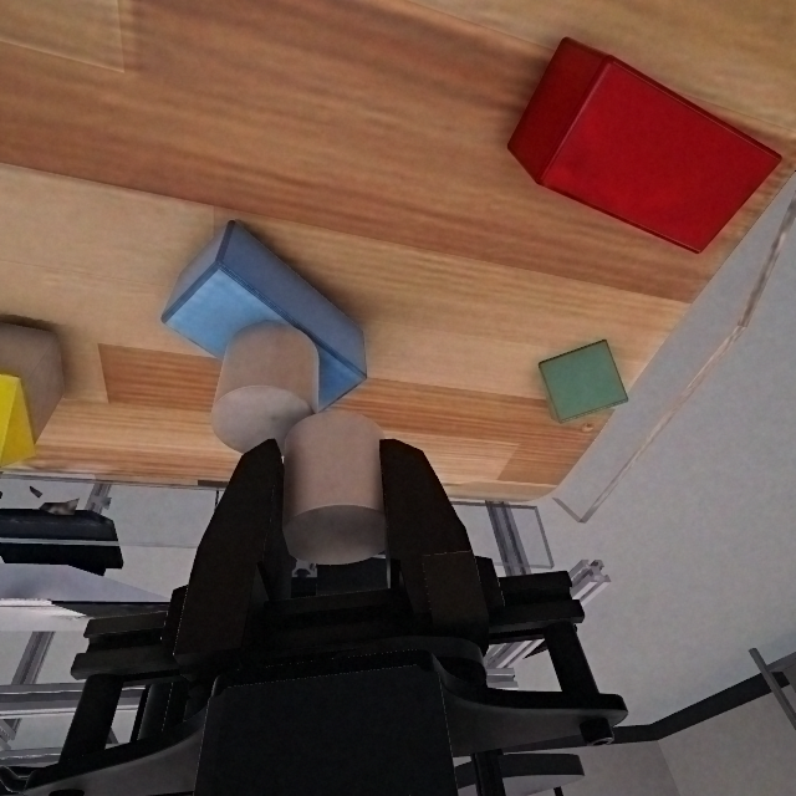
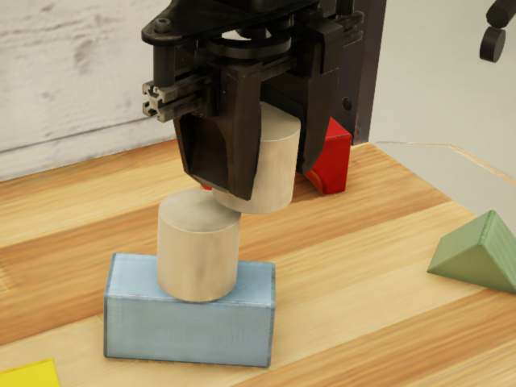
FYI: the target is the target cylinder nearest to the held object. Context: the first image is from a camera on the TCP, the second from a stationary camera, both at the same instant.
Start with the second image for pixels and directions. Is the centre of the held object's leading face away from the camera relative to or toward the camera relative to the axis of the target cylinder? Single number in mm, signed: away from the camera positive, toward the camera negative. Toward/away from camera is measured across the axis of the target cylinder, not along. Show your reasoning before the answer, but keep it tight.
The second image: leading end at [252, 193], target cylinder at [199, 209]
The first image: leading end at [335, 444], target cylinder at [265, 425]
Let g be the gap along the axis, d the offset away from the second image's camera, and s the offset to the right in the second image
s ≈ 17.7 mm
In the second image it looks 6.7 mm out along the axis: 0.85 g + 0.52 d - 0.01 s = 6.7
In the first image it looks 3.4 mm out along the axis: 0.73 g - 0.56 d + 0.39 s = 3.4
Solving: g = 2.4 mm, d = 9.3 mm
Answer: 9.3
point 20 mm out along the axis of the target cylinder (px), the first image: [258, 485]
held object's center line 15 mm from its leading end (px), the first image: [337, 488]
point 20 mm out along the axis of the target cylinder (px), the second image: [202, 159]
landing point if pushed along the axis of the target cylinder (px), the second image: [251, 199]
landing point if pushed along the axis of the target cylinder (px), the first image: [335, 438]
